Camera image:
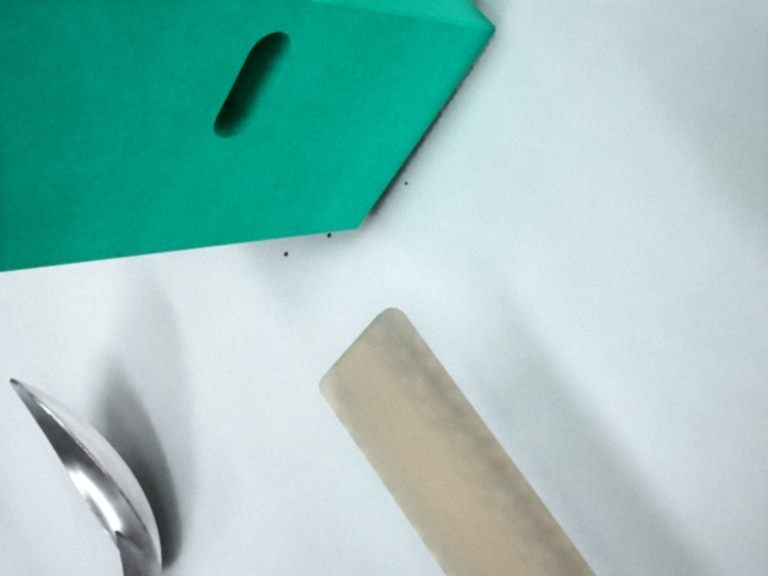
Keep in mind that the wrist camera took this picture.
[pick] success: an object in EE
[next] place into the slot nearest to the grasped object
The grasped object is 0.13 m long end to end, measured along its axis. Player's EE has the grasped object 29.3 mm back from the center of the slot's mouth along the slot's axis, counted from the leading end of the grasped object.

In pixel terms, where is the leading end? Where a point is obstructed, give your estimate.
(354, 344)
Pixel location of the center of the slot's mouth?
(252, 87)
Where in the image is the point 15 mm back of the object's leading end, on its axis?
(441, 468)
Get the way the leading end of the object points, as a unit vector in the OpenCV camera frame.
[-0.57, -0.77, 0.29]
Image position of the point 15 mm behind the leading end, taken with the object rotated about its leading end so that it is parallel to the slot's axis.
(440, 466)
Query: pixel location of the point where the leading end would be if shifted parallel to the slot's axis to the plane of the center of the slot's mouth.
(214, 146)
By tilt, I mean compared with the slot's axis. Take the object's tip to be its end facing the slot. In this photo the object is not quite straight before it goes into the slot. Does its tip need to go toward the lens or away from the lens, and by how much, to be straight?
Away from the lens, 4°
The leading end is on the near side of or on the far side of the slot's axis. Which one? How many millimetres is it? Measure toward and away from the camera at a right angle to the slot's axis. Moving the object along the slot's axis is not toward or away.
Far side, 4.6 mm
